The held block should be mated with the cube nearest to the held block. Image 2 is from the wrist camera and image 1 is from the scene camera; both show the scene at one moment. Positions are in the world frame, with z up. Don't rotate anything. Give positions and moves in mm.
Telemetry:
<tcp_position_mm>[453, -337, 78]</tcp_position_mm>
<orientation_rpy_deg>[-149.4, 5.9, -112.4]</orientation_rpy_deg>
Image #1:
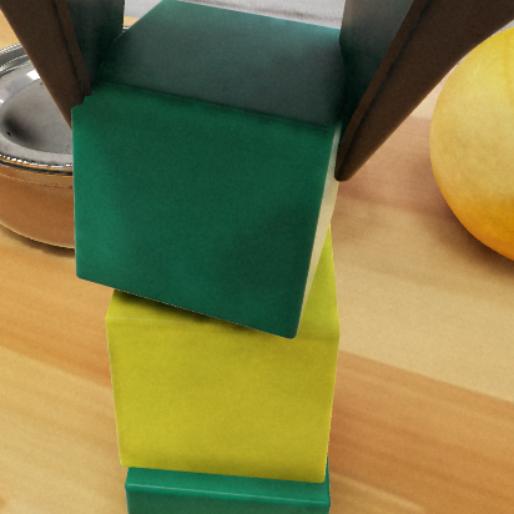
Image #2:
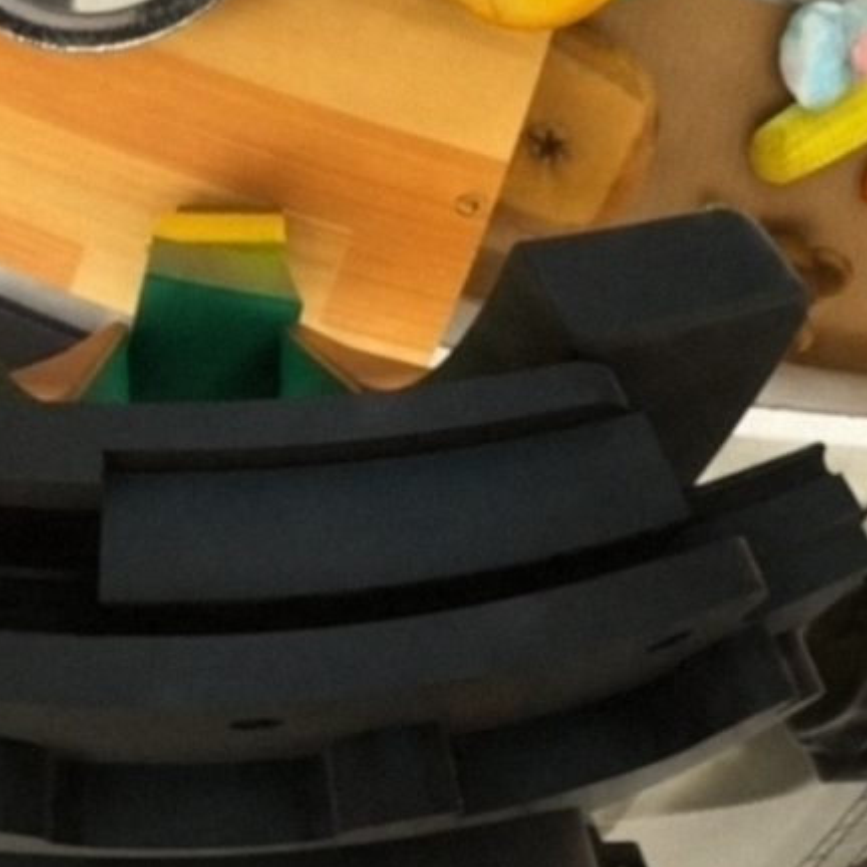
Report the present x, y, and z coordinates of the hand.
[453, -337, 78]
